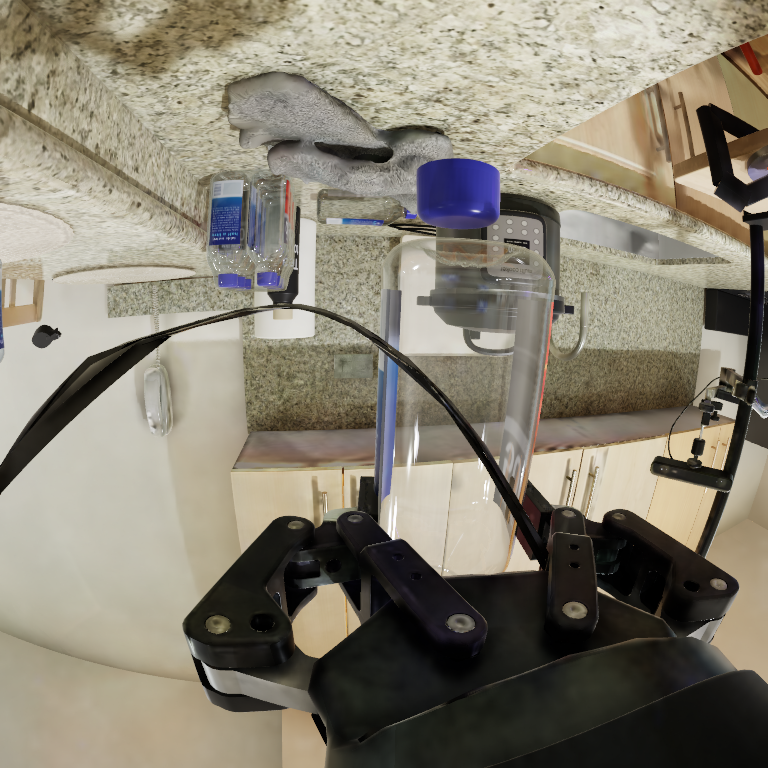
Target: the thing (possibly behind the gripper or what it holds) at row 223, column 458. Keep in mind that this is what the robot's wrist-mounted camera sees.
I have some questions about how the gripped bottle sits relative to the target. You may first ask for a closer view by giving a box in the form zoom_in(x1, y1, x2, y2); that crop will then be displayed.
zoom_in(290, 110, 640, 460)
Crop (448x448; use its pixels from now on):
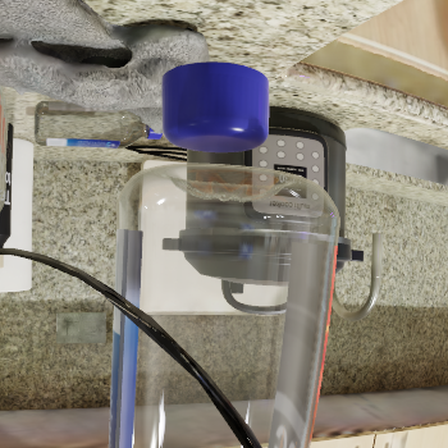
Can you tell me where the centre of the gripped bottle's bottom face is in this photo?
[227, 175]
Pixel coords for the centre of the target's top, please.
[215, 144]
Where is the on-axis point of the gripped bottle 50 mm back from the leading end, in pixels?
[216, 341]
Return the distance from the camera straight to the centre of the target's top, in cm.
14.5 cm
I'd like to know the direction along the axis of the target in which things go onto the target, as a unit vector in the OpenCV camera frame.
[0.02, -0.98, -0.20]
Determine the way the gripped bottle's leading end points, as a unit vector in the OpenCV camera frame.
[0.04, -0.97, -0.24]
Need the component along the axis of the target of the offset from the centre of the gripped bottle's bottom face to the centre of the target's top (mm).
8.3 mm
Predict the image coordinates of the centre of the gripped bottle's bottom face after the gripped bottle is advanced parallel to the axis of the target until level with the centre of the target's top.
[227, 148]
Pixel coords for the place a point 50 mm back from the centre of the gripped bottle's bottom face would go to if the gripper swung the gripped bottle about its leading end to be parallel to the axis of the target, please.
[221, 342]
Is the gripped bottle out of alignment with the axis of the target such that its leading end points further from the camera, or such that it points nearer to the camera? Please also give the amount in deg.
nearer, 2 degrees
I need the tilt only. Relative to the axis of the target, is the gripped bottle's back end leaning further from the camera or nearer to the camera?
further
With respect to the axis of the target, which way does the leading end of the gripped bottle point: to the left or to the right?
right
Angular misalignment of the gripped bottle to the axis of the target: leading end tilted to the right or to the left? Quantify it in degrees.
right, 2 degrees
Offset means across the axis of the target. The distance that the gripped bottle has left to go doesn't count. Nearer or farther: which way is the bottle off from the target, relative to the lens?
Farther
